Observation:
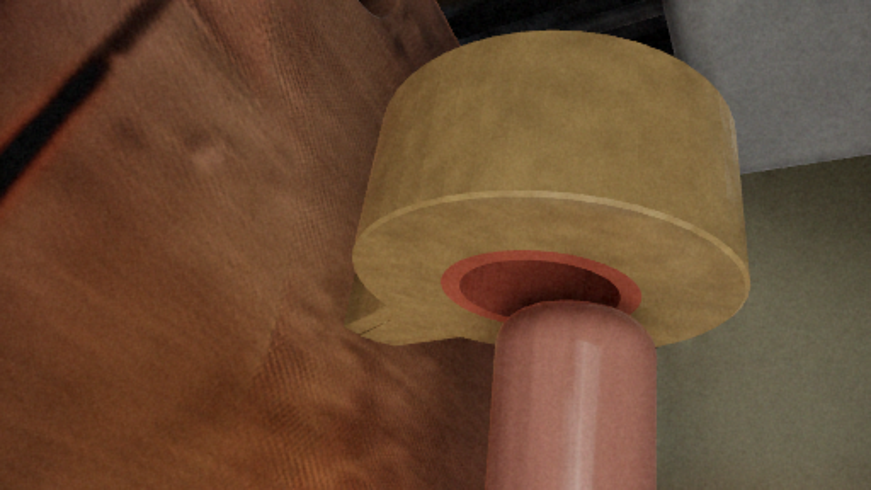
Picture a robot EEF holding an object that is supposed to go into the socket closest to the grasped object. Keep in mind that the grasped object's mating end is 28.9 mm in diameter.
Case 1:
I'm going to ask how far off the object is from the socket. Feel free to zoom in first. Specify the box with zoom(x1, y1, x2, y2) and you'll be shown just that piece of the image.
zoom(420, 100, 810, 490)
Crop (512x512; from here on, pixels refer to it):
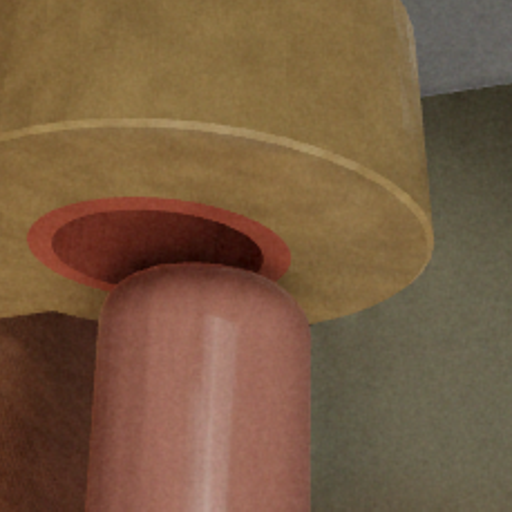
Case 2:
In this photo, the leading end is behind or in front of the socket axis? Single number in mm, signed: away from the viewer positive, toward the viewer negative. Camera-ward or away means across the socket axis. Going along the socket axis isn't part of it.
-2.7
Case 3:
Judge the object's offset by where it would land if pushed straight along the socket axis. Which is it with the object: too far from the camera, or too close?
Too close to the camera, 2.7 mm.
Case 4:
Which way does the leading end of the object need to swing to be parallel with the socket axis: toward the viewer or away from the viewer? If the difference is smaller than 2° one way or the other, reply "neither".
away
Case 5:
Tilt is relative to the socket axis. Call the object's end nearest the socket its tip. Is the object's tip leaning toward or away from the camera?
It's leaning toward the camera.
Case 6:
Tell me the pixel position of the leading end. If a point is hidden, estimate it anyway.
[203, 266]
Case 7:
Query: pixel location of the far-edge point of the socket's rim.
[155, 291]
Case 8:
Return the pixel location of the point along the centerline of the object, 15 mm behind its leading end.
[199, 373]
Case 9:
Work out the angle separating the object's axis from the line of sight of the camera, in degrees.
81.1
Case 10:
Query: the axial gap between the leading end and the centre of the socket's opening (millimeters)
2.2
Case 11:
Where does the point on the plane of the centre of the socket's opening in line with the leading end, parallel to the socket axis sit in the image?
[204, 251]
